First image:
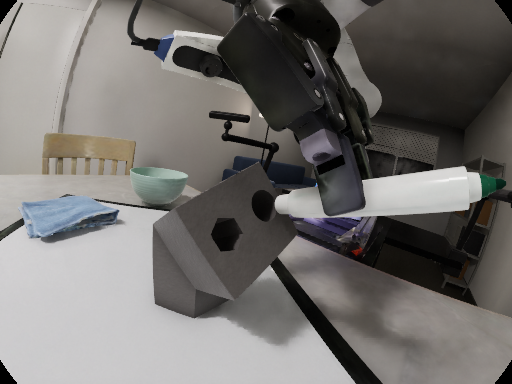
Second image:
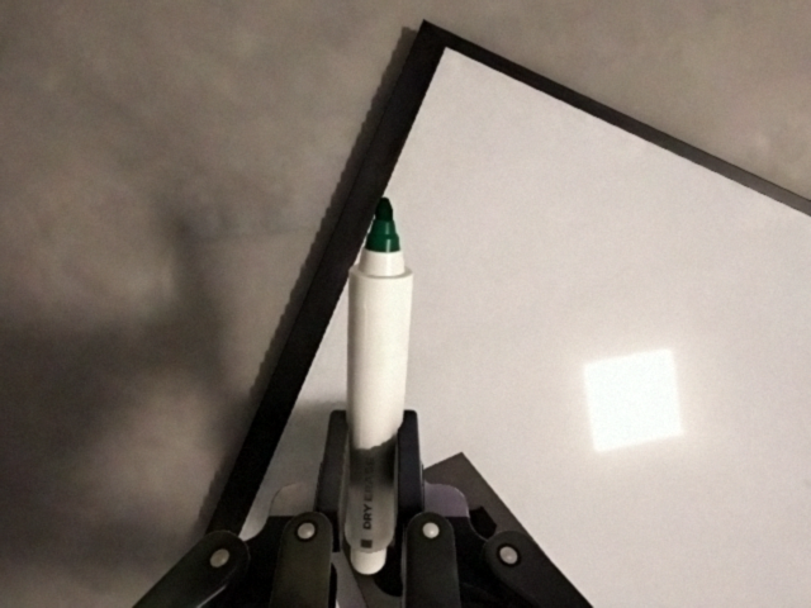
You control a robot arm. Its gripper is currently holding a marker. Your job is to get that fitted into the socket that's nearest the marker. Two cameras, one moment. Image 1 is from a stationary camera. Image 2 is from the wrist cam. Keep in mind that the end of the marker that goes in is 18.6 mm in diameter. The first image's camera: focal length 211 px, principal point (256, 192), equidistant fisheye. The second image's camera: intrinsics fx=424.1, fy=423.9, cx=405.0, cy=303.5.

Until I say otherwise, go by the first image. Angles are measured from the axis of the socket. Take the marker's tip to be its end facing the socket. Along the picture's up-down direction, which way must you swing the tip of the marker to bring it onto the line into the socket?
Downward
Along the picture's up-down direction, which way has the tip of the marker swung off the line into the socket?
Upward
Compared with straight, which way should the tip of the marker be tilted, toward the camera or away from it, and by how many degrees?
Toward the camera, 3°
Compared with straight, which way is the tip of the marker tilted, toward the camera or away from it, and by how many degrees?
Away from the camera, 3°
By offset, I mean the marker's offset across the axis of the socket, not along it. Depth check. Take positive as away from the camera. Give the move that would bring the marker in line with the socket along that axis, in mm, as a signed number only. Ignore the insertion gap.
-11.4
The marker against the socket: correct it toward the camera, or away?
toward the camera
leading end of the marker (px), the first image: (280, 204)
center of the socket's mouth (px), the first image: (264, 205)
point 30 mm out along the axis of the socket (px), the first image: (298, 193)
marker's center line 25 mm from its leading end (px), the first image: (309, 202)
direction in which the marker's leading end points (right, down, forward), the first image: [-0.63, 0.09, 0.77]
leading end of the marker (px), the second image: (368, 559)
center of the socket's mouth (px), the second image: (398, 565)
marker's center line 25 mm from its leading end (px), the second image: (370, 508)
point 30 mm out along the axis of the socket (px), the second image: (403, 518)
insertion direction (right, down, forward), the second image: [-0.06, 0.86, 0.51]
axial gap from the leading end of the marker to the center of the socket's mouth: 3.7 mm
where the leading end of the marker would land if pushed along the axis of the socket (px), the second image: (368, 564)
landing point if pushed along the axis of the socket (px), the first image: (277, 205)
